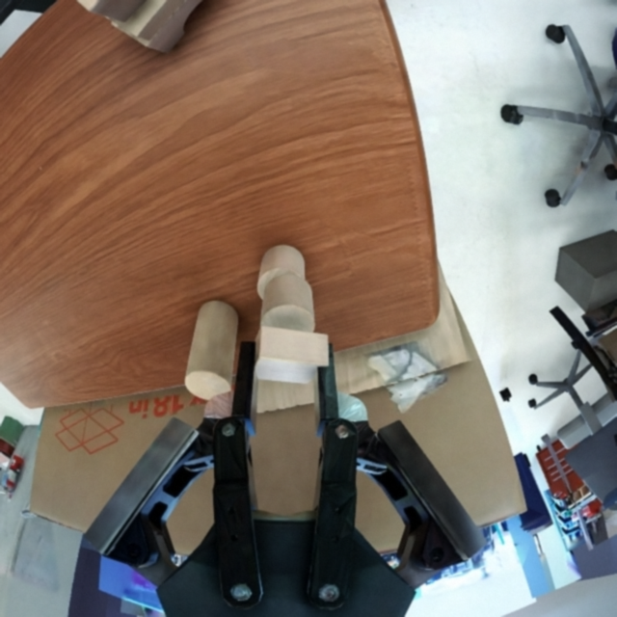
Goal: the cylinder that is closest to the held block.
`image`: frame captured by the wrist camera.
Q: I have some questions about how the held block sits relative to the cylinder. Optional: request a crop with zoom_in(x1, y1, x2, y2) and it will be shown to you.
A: zoom_in(220, 230, 400, 410)
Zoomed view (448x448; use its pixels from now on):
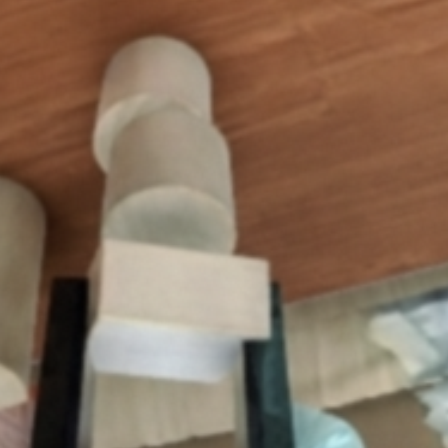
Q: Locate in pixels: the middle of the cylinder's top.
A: (168, 242)
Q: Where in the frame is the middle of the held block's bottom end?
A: (167, 280)
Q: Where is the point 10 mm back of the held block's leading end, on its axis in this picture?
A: (165, 330)
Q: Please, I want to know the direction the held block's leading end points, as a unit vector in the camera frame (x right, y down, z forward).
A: [-0.01, -0.87, 0.50]
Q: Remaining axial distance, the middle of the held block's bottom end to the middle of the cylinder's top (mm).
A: 18.3 mm
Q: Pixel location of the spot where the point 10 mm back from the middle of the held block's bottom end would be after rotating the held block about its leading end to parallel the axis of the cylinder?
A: (166, 319)
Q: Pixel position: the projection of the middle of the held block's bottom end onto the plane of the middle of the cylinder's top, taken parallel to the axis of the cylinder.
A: (168, 217)
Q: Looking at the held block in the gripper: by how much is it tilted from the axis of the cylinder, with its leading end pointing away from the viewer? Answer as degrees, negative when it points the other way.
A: -23
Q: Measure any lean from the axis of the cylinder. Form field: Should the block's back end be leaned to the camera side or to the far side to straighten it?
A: The back end should be leaned 23° to the camera side.
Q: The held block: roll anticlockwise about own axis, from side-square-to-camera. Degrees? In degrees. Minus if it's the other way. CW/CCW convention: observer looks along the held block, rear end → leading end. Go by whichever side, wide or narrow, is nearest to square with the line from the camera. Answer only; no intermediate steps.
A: -14
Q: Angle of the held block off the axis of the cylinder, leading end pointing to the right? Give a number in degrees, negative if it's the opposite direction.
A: 0
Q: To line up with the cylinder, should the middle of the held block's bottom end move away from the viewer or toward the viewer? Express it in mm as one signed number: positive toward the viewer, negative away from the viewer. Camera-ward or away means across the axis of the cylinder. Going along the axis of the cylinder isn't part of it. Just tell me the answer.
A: -6.9
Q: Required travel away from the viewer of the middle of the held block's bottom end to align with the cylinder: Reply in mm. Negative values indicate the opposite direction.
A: 6.9
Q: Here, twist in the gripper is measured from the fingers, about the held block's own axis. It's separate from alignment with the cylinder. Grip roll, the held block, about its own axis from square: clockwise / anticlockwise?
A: clockwise
